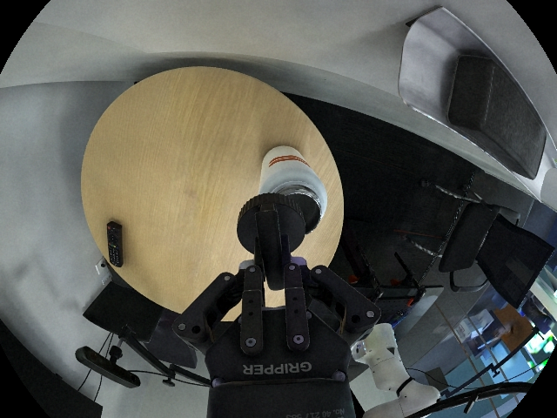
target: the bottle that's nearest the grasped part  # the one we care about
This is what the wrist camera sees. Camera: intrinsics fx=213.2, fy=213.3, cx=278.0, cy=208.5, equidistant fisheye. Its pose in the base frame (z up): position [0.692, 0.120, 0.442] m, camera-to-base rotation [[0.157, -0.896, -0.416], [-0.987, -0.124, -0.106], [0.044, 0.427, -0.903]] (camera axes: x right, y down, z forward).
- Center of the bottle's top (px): (296, 216)
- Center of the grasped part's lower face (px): (270, 221)
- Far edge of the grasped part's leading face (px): (275, 246)
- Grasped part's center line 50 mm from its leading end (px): (272, 254)
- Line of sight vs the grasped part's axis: 34 degrees
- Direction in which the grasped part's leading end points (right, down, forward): [-0.06, -0.52, 0.86]
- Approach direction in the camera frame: [-0.04, -0.43, 0.90]
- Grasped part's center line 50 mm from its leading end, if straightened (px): (271, 249)
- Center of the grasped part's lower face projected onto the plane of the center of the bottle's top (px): (270, 215)
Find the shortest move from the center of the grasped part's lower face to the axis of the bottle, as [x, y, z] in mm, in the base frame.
[2.6, -29.1, 0.0]
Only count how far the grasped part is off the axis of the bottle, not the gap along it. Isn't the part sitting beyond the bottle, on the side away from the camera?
No
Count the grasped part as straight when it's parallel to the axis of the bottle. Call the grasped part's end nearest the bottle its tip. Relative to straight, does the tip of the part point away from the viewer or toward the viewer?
toward
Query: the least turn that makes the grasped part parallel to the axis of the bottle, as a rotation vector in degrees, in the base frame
[-2, 6, 0]
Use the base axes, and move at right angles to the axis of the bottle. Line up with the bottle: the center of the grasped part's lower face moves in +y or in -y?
-y
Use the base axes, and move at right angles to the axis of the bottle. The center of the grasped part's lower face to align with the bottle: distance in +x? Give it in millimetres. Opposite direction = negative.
2.6
